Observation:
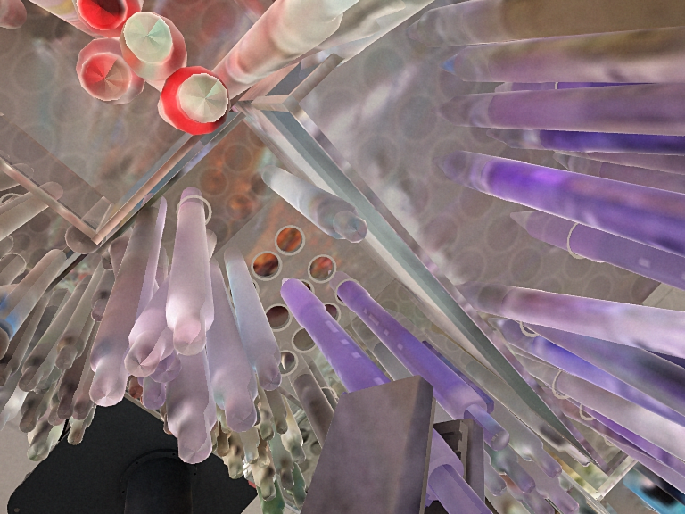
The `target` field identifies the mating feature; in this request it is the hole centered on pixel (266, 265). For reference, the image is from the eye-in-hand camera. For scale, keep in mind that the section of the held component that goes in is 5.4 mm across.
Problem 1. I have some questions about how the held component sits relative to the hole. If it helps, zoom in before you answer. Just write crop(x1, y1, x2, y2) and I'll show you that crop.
crop(240, 230, 340, 330)
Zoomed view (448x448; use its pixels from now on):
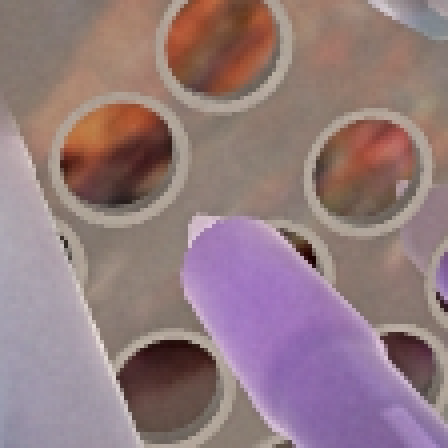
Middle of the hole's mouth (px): [120, 160]
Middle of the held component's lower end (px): [197, 221]
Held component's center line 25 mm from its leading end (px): [261, 302]
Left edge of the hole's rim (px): [60, 166]
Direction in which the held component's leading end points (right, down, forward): [-0.34, -0.24, 0.91]
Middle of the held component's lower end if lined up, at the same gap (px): [123, 164]
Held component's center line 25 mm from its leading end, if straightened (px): [257, 313]
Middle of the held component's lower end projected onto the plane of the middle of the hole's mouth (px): [194, 216]

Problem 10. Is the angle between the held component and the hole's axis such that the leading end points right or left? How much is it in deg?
1° left

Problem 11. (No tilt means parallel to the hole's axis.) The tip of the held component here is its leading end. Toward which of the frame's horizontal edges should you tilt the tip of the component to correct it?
Toward the top edge

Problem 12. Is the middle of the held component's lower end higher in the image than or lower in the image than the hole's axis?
Lower

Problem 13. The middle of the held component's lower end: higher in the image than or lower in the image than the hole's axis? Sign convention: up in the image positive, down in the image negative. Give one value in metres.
-0.007
